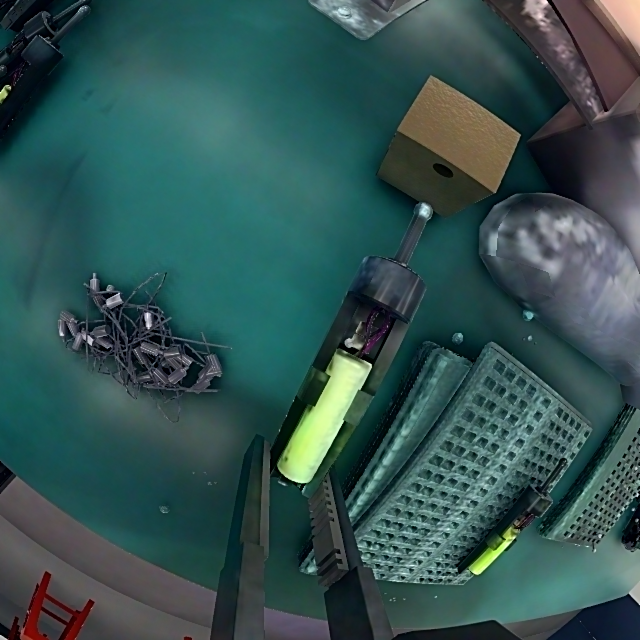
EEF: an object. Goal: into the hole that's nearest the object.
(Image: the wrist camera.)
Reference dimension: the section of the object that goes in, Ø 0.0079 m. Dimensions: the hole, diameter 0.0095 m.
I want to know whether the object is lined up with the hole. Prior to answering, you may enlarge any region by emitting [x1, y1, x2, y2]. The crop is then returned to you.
[350, 130, 490, 270]
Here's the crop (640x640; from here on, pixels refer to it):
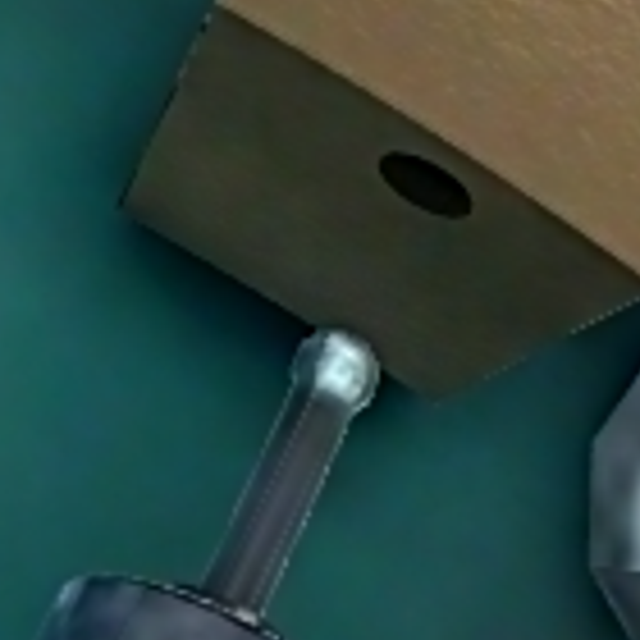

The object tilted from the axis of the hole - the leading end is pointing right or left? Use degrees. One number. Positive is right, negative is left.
-4

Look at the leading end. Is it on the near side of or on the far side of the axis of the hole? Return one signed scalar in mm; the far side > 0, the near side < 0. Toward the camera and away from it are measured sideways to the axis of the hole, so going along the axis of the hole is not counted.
+5

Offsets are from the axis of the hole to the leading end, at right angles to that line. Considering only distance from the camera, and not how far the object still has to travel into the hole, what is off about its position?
It is too far from the camera

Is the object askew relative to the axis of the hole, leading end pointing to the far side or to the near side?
Far side
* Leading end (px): (349, 339)
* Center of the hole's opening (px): (425, 185)
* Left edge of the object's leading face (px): (317, 323)
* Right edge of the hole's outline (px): (472, 212)
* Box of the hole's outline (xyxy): [378, 152, 472, 218]
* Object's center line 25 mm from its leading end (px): (243, 575)
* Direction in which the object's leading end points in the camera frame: [0.45, -0.89, 0.04]
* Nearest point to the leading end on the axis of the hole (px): (353, 319)
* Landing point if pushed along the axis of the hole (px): (419, 208)
